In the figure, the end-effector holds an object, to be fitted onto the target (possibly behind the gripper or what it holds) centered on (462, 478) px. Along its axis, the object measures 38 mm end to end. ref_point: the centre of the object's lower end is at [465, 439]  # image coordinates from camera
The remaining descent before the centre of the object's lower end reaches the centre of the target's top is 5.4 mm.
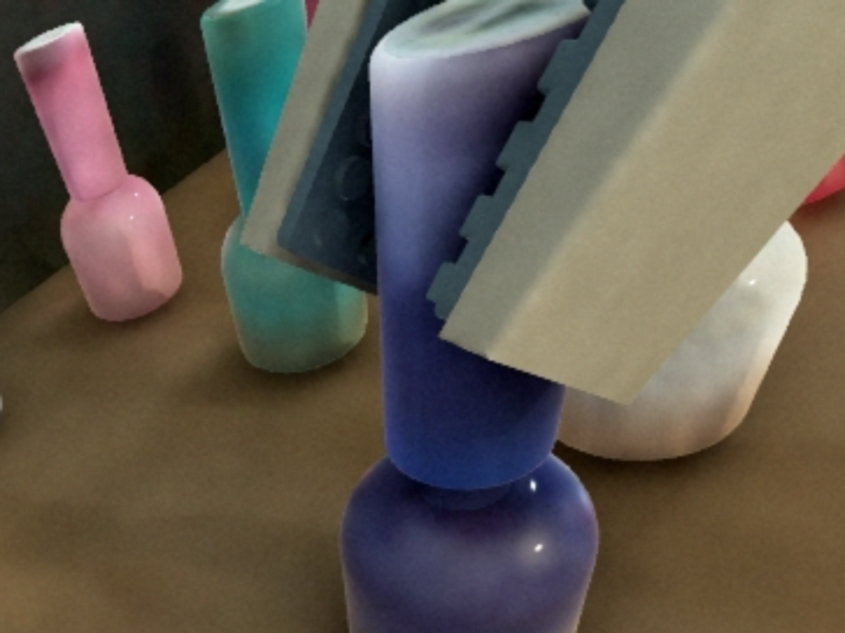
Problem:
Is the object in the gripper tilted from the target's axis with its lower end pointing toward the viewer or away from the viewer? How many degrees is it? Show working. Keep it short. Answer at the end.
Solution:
If it were straight, the object would be seen about 48° from end-on
It's seen about 49° from end-on
Its tail end leans 49 - 48 = 1° away from the viewer, so its lower end points toward the viewer
Answer: toward, 1°
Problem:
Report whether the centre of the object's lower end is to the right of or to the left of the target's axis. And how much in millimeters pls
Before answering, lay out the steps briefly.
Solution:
Lower end at [465, 439], target at [462, 478]
Gap along the axis ≈ 5.4 mm
Pushed straight on, it lands at [463, 474]
Its miss has a component of 1.0 px to the right
Scale that way ≈ 9.69 px/mm
Offset = 1.0 / 9.69 = 0.1 mm
Answer: right, 0.1 mm
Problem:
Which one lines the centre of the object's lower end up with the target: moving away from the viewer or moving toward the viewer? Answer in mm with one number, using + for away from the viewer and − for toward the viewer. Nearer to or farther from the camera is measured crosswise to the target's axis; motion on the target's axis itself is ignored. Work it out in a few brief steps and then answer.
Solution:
Lower end at [465, 439], target at [462, 478]
Gap along the axis ≈ 5.4 mm
Pushed straight on, it lands at [463, 474]
Its miss has a component of 3.5 px away from the viewer
Scale that way ≈ 6.21 px/mm
Offset = 3.5 / 6.21 = 0.6 mm
Answer: -0.6
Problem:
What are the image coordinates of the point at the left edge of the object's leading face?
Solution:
[384, 441]
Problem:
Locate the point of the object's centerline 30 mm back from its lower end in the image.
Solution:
[490, 135]
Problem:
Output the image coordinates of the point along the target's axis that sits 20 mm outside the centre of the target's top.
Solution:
[471, 324]
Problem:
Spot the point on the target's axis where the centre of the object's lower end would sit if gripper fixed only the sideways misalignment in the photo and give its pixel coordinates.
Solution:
[464, 443]
